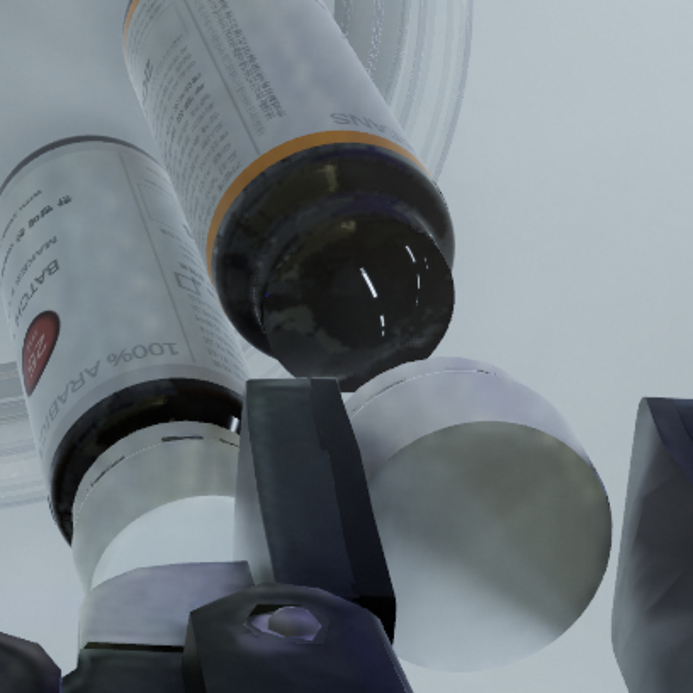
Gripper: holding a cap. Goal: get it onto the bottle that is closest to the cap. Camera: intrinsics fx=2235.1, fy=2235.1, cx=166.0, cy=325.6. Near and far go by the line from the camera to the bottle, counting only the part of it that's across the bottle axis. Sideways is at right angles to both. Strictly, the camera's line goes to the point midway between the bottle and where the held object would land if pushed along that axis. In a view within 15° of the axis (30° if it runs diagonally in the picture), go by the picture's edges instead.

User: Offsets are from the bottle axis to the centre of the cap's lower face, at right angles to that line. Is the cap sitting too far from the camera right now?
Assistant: No
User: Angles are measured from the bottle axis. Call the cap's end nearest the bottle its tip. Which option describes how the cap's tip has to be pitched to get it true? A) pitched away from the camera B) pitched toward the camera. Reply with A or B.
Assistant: B
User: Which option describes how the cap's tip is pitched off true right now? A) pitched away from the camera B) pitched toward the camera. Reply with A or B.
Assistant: A
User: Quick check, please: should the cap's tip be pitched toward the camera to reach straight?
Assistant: Yes
